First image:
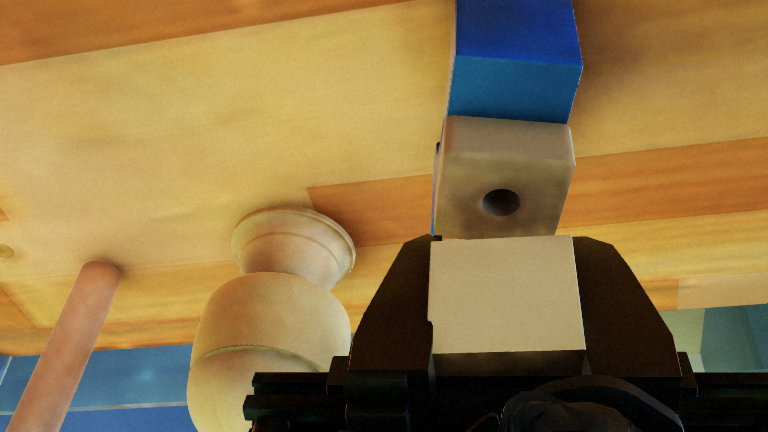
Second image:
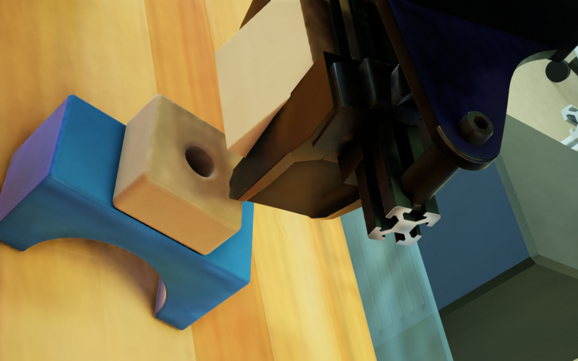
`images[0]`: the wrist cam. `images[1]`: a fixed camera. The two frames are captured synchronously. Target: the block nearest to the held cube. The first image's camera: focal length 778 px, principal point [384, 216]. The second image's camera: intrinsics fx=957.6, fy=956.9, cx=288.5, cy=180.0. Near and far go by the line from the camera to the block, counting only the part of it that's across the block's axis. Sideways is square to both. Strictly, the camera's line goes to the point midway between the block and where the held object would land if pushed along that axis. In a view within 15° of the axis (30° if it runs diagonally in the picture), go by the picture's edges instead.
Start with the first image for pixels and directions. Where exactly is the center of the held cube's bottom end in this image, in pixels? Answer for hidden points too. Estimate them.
[503, 280]
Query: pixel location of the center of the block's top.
[501, 203]
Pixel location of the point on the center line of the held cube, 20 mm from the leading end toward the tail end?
[506, 356]
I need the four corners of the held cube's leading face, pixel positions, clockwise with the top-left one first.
[430, 241], [571, 233], [570, 316], [444, 320]
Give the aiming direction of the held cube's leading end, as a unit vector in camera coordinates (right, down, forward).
[0.07, -0.72, 0.69]
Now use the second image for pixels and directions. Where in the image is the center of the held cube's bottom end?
[266, 121]
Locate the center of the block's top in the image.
[199, 159]
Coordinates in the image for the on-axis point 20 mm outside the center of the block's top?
[252, 114]
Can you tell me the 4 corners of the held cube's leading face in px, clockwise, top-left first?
[213, 53], [301, 97], [319, 190], [226, 150]
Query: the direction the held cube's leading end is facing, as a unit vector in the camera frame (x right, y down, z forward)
[-0.67, 0.51, 0.54]
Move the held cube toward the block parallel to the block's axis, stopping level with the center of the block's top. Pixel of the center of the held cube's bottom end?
[213, 166]
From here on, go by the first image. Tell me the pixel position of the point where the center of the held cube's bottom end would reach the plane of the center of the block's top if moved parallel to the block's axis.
[500, 215]
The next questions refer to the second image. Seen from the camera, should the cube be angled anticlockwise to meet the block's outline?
No
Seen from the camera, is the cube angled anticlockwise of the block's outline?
Yes
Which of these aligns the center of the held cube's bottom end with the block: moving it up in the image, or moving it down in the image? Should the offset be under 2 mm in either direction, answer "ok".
Up
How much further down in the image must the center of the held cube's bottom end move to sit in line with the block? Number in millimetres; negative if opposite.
-3.4
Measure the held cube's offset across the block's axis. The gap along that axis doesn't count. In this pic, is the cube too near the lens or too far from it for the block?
Too far
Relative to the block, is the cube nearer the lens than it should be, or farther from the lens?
Farther
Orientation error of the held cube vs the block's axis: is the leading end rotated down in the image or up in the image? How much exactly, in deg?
0°
